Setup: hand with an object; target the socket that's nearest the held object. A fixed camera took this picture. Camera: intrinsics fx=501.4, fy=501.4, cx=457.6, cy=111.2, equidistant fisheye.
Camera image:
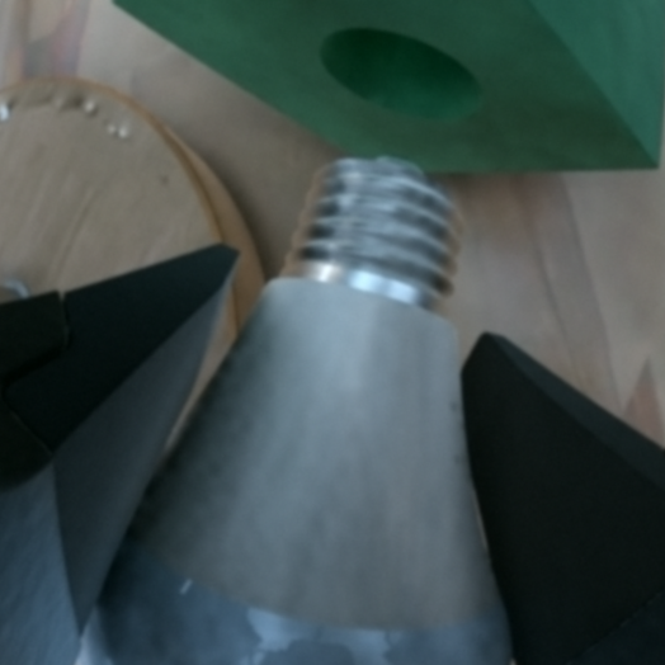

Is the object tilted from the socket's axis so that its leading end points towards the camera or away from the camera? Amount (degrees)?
14° away
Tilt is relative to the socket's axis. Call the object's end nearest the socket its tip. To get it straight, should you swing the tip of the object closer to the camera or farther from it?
closer
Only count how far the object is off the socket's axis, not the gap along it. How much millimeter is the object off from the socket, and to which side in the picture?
4.8 mm to the right
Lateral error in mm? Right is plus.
4.8 mm
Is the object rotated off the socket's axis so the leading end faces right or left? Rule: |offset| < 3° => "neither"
neither
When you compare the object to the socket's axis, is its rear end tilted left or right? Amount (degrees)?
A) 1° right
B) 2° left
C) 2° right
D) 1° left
C
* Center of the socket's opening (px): (399, 79)
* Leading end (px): (398, 164)
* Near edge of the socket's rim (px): (411, 37)
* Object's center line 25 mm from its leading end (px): (364, 300)
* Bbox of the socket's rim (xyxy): [319, 28, 483, 119]
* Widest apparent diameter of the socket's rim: 172 px
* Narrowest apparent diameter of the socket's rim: 75 px
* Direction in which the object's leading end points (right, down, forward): [0.15, -0.77, 0.61]
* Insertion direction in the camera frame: [0.25, -0.88, 0.41]
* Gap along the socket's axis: 15.4 mm
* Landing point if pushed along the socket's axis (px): (423, 89)
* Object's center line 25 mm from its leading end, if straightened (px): (355, 302)
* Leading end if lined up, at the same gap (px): (372, 155)
